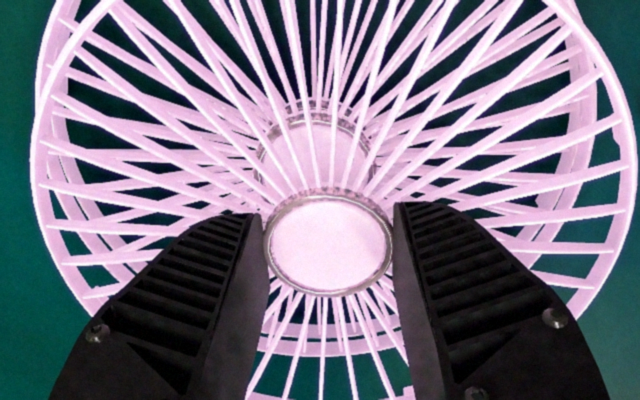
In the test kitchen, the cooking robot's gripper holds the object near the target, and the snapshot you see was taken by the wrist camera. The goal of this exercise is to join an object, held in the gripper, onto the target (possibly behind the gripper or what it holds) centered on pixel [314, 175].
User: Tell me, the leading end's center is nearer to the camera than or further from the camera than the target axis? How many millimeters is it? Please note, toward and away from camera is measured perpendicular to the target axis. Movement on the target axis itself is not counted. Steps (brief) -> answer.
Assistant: Leading end at (329, 219), target at (314, 175)
Gap along the axis ≈ 5.5 mm
Pushed straight on, it lands at (329, 208)
Its miss has a component of 32.1 px further from the camera
Scale that way ≈ 3.32 px/mm
Offset = 32.1 / 3.32 = 9.7 mm
Final answer: 9.7 mm further

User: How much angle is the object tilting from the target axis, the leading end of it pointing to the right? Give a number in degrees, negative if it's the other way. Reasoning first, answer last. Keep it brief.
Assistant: Leading end at (329, 219)
10 mm back along its center line: (328, 244)
If it were straight, that would be at (329, 243)
The difference has a component of 0.9 px to the left
At about 4.2 px/mm, that's 0.9 / 4.2 = 0.2 mm
Its tail end leans asin(0.2 / 10) = 1° that way, so its leading end points to the right
Final answer: +1

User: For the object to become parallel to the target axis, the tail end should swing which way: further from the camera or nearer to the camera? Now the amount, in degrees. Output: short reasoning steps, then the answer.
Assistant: If it were straight, the object would be seen about 34° from end-on
It's seen about 36° from end-on
Its tail end leans 36 - 34 = 2° further from the camera, so its leading end points nearer to the camera
Final answer: 2 degrees nearer

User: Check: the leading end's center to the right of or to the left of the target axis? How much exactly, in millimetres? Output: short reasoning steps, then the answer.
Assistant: Leading end at (329, 219), target at (314, 175)
Gap along the axis ≈ 5.5 mm
Pushed straight on, it lands at (329, 208)
Its miss has a component of 14.7 px to the right
Scale that way ≈ 3.89 px/mm
Offset = 14.7 / 3.89 = 3.8 mm
Final answer: 3.8 mm right

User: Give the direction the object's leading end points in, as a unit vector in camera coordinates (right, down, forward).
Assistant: [0.03, -0.55, 0.83]

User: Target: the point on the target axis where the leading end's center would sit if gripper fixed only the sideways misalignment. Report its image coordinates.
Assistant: (314, 186)
